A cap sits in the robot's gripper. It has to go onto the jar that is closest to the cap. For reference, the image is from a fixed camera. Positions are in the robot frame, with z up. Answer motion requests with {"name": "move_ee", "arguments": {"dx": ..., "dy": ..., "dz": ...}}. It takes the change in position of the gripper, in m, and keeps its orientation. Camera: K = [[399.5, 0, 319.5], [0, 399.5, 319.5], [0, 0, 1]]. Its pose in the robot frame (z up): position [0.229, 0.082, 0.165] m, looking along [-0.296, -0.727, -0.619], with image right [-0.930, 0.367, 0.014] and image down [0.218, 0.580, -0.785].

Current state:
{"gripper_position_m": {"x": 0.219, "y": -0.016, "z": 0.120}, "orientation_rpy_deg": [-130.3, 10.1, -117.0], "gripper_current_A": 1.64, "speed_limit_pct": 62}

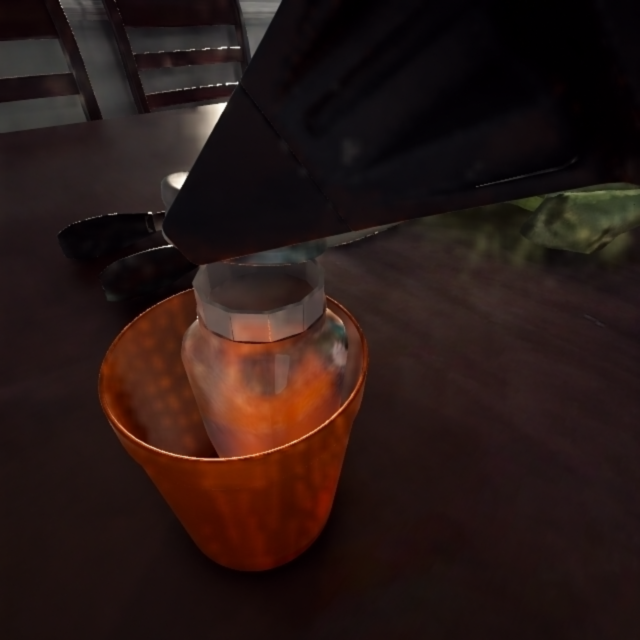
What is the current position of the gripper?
{"x": 0.219, "y": -0.016, "z": 0.120}
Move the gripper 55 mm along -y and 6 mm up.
{"name": "move_ee", "arguments": {"dx": 0.000, "dy": -0.055, "dz": 0.006}}
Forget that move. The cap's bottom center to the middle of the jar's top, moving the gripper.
{"name": "move_ee", "arguments": {"dx": -0.002, "dy": 0.003, "dz": -0.010}}
